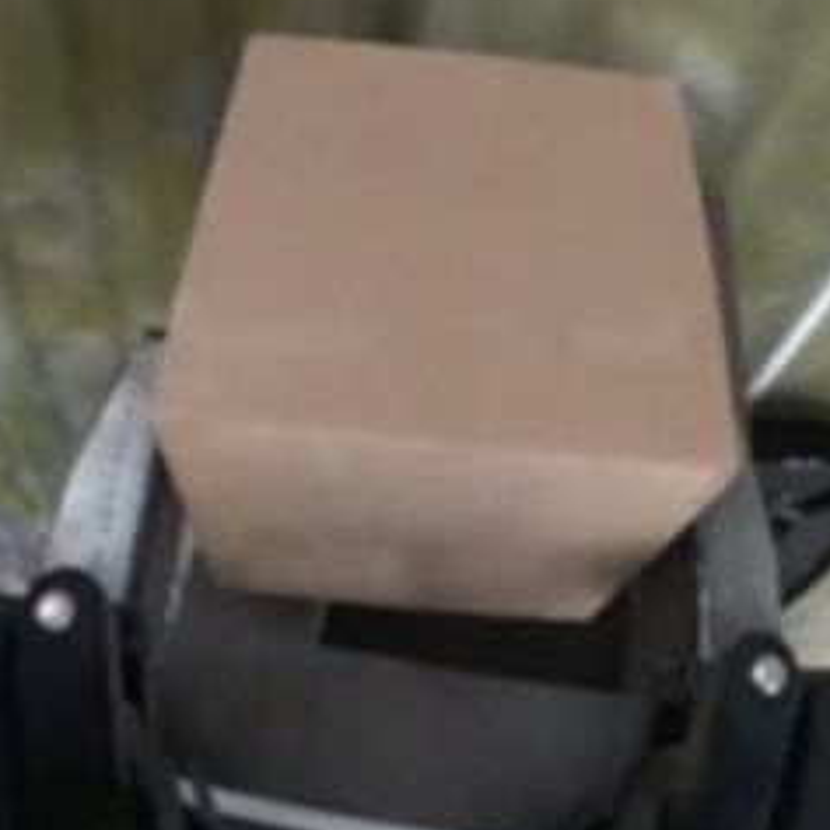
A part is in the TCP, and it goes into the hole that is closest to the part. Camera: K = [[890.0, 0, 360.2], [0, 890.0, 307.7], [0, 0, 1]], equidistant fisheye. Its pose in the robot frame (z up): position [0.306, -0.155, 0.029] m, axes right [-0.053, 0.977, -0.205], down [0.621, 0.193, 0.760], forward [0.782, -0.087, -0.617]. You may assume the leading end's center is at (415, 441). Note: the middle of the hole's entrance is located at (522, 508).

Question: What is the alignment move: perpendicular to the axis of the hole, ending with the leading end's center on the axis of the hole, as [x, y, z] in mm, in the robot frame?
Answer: [0.0, 20.5, 6.6]

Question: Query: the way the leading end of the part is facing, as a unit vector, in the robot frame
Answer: [1.00, 0.00, -0.08]

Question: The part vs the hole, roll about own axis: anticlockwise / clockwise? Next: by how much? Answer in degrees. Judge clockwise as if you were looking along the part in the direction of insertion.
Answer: anticlockwise, 6°

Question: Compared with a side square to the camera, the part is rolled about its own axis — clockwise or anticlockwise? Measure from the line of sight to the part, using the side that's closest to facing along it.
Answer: anticlockwise

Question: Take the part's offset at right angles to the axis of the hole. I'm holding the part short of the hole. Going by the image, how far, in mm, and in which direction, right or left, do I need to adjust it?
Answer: 21 mm, right

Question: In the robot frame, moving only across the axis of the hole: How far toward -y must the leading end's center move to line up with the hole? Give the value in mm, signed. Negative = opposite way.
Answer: -21

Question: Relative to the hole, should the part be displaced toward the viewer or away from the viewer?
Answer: Toward the viewer

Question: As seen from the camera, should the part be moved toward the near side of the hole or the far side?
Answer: near

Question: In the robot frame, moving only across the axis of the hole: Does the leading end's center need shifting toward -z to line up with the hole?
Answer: no

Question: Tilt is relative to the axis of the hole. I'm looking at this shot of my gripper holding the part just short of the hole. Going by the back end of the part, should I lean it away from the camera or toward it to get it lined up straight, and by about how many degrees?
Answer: Away from the camera, 5°

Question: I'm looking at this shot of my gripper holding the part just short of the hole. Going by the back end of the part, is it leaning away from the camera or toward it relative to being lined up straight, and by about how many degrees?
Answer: Toward the camera, 5°

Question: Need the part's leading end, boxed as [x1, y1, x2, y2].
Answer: [212, 283, 588, 622]

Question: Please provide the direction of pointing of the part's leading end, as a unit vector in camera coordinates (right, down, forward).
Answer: [-0.04, 0.56, 0.83]

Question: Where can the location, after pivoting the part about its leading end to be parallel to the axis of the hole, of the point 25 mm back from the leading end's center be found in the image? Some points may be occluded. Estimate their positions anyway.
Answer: (433, 358)
